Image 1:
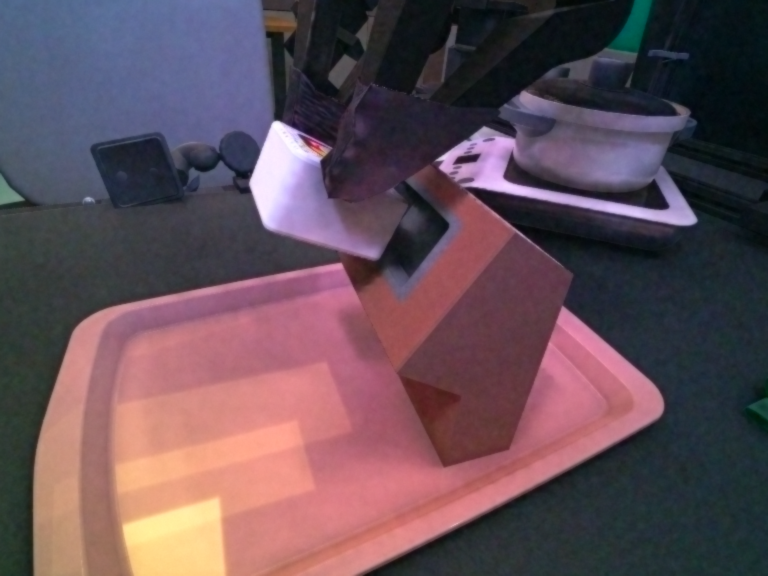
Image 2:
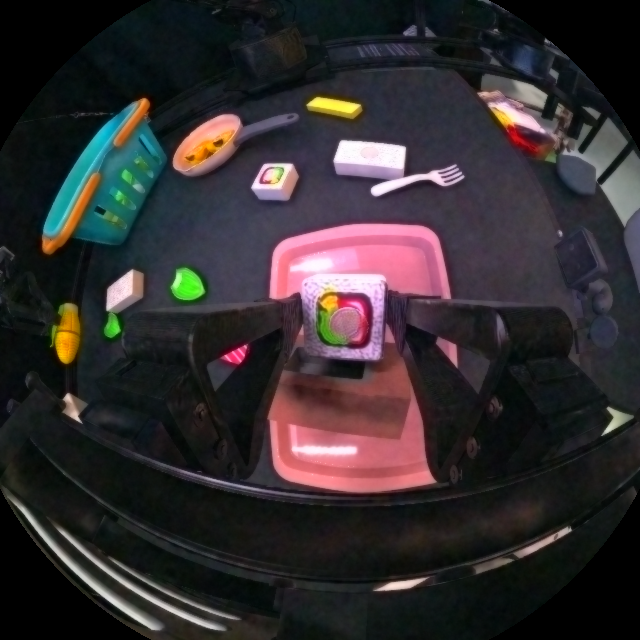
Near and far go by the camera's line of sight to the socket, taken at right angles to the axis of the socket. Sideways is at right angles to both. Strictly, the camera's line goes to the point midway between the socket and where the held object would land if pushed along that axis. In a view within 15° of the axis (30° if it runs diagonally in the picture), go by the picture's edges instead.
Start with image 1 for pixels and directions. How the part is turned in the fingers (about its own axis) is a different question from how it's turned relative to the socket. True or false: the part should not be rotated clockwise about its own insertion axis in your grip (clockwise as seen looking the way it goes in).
True
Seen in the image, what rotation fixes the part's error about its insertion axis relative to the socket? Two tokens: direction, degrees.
clockwise 2
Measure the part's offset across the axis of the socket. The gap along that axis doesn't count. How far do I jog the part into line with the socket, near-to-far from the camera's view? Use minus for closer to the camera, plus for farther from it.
-10 mm
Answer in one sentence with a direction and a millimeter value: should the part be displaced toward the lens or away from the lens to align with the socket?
It should be displaced 10 mm toward the lens.
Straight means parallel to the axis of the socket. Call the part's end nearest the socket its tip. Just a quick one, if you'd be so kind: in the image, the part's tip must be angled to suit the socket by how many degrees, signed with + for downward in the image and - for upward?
+8°
